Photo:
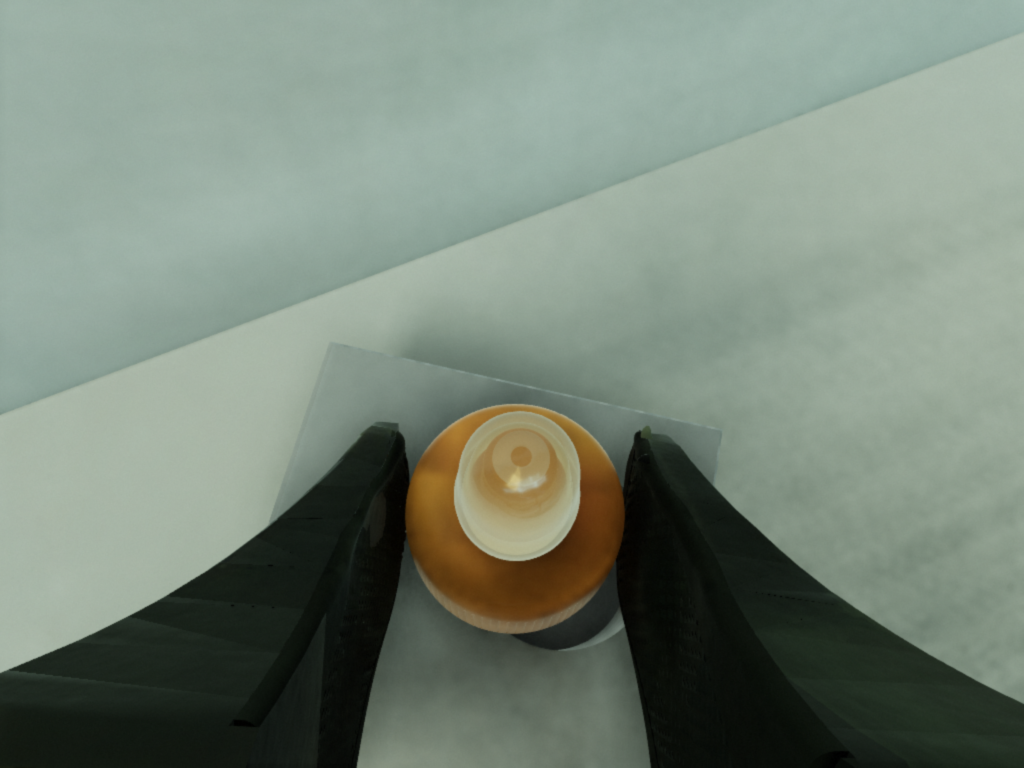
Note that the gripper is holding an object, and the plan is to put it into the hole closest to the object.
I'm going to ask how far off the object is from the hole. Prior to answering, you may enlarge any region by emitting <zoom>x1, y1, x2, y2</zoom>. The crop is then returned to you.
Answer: <zoom>200, 180, 750, 730</zoom>
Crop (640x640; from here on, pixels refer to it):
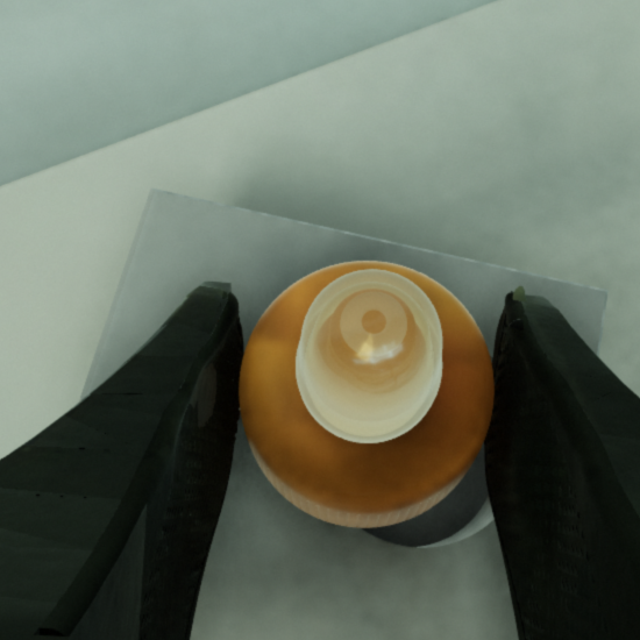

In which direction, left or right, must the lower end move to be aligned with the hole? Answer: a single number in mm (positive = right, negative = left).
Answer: 8.9

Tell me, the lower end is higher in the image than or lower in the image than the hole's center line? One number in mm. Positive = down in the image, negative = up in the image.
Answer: -2.0

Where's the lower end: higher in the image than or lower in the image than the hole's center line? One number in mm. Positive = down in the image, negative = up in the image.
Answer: -2.0

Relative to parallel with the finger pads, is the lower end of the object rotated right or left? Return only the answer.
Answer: Right

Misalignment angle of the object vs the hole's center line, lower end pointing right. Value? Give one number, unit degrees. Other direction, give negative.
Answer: 1

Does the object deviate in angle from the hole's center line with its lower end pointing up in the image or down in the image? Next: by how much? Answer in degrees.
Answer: Down, 1 degree

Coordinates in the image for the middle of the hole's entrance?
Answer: (419, 433)

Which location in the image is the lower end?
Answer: (364, 402)

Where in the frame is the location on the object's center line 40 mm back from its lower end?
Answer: (368, 326)

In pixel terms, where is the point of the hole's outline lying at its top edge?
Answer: (417, 327)

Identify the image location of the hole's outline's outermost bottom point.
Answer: (422, 547)

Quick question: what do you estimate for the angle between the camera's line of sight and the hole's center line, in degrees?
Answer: 8 degrees

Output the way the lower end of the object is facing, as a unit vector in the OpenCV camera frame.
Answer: [-0.01, 0.35, 0.94]

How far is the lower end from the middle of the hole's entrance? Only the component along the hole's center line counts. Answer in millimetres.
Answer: Can't tell exactly from nearly end-on: about 16 to 31 mm. A side view would settle it.

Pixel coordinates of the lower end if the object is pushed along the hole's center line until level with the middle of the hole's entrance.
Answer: (362, 419)

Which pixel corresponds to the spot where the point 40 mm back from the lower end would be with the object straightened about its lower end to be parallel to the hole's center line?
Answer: (373, 336)
